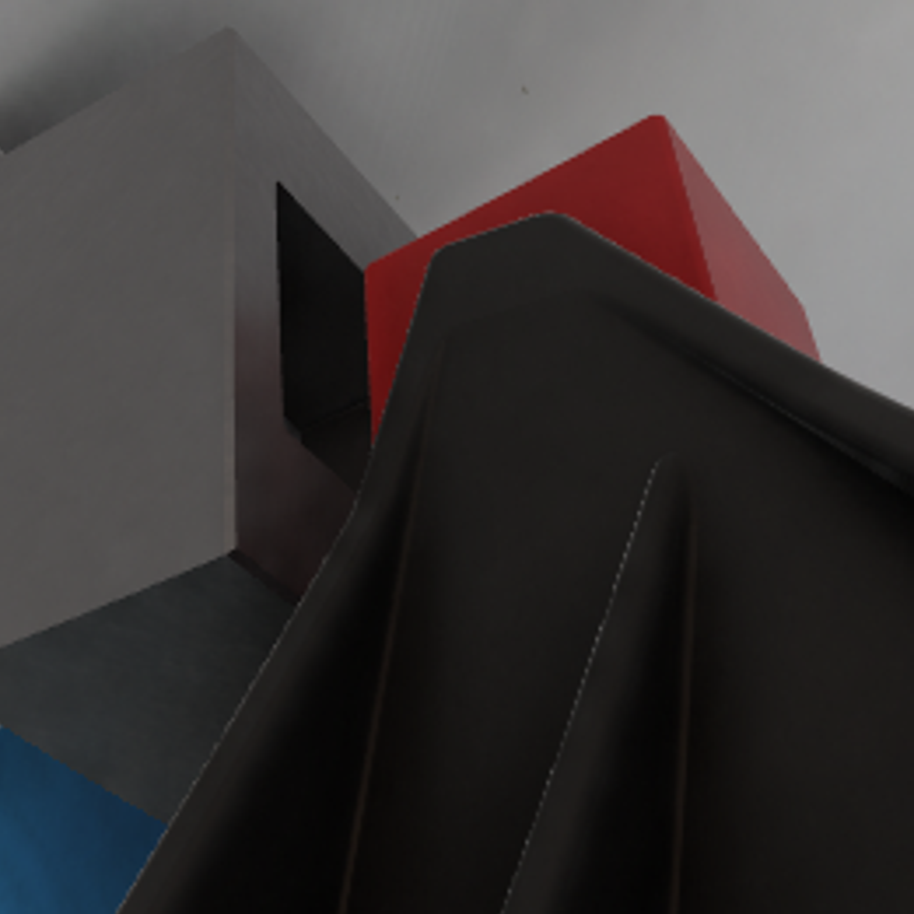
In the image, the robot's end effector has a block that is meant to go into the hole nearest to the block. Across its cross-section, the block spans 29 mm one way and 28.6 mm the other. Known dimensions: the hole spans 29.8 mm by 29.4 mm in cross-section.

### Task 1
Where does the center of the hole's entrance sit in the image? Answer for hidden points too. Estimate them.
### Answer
[376, 390]
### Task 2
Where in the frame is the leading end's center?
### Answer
[461, 475]
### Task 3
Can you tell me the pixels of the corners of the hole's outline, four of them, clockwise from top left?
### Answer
[275, 177], [447, 359], [481, 602], [283, 429]
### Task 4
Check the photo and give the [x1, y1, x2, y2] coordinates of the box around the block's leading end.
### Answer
[359, 264, 565, 684]
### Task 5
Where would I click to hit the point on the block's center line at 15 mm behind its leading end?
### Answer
[614, 402]
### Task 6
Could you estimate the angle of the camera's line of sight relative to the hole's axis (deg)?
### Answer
68
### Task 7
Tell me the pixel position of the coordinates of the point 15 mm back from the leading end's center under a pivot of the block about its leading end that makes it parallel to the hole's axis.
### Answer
[615, 402]
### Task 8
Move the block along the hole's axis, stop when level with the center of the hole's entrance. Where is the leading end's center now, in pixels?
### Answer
[418, 495]
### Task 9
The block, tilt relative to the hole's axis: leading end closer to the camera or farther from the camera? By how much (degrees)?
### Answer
1° farther
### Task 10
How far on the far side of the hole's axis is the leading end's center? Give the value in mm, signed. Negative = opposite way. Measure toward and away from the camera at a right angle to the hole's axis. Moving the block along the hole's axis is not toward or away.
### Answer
-2.0
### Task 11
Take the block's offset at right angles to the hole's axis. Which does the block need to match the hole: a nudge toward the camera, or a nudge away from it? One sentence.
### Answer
It needs a nudge away from the camera.
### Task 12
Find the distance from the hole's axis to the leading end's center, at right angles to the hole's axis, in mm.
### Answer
10.1
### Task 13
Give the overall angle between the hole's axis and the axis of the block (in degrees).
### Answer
1
